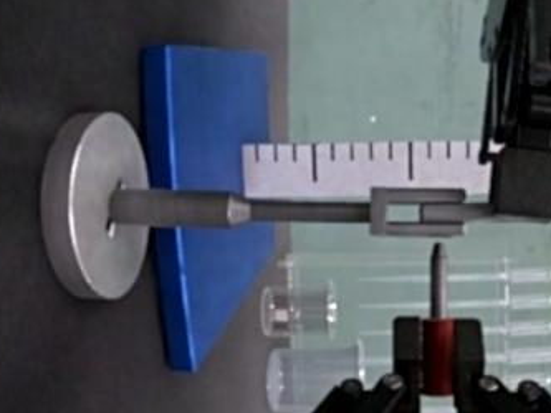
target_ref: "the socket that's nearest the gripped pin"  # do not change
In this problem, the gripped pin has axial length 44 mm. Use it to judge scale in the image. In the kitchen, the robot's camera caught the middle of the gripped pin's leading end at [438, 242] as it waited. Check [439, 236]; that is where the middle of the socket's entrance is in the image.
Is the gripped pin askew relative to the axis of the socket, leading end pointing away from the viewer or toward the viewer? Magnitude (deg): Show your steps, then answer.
If it were straight, the gripped pin would be seen about 87° from end-on
It's seen about 87° from end-on
Its back end leans 87 - 87 = 0°
Answer: 0°
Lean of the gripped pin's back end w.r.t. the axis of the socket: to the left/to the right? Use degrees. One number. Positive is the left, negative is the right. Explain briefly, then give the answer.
Leading end at [438, 242]
30 mm back along its center line: [438, 347]
If it were straight, that would be at [437, 347]
The difference has a component of 0.3 px to the right
At about 3.53 px/mm, that's 0.3 / 3.53 = 0.1 mm
Its back end leans asin(0.1 / 30) = 0° that way
Answer: 0
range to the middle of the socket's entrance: 17.8 cm
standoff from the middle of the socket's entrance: 1.5 mm
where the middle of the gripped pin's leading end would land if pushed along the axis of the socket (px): [438, 237]
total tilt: 0°
